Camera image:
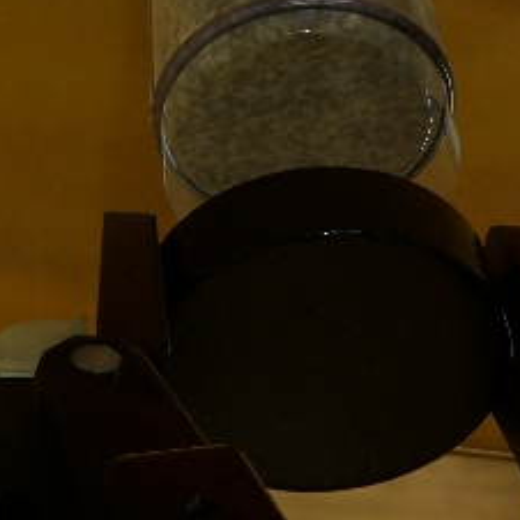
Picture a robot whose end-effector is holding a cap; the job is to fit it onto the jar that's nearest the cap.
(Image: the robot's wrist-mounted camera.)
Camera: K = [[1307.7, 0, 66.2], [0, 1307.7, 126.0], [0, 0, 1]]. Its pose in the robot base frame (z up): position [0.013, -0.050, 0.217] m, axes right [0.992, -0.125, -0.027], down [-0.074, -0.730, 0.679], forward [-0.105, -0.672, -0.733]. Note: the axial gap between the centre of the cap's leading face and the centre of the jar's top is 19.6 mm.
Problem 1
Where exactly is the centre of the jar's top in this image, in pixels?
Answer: (310, 173)
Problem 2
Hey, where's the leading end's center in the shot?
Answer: (312, 303)
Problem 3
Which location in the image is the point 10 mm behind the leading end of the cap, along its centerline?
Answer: (323, 360)
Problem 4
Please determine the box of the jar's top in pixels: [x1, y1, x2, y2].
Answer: [164, 61, 460, 269]
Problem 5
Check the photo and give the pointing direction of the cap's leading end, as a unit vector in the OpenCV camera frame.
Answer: [0.02, -0.58, 0.82]
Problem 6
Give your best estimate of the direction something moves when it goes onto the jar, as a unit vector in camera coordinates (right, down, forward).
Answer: [0.03, -0.68, 0.73]
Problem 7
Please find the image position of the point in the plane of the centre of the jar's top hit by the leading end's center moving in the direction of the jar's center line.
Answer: (296, 193)
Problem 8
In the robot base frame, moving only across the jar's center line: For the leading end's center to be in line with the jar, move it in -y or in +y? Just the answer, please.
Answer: +y
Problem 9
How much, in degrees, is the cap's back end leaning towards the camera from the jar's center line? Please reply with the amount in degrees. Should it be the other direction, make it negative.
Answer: 7
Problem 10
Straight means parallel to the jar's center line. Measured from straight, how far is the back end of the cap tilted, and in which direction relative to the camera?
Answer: 7°, toward the camera
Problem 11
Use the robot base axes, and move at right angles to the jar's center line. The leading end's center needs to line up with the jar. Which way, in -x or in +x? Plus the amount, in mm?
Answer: +x, 1.9 mm
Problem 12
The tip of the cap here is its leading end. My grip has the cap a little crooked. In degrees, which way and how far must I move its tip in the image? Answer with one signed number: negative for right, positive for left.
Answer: -2°
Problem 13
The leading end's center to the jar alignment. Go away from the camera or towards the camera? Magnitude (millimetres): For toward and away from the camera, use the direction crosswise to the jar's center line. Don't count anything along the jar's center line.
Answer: Towards, 3.6 mm
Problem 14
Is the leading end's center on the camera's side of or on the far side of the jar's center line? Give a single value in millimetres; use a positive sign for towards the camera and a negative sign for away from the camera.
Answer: -3.6
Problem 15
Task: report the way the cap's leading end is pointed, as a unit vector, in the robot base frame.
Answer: [-0.03, -0.13, -0.99]
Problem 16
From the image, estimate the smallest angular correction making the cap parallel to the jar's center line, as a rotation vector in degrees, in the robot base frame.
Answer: [8, -1, 0]
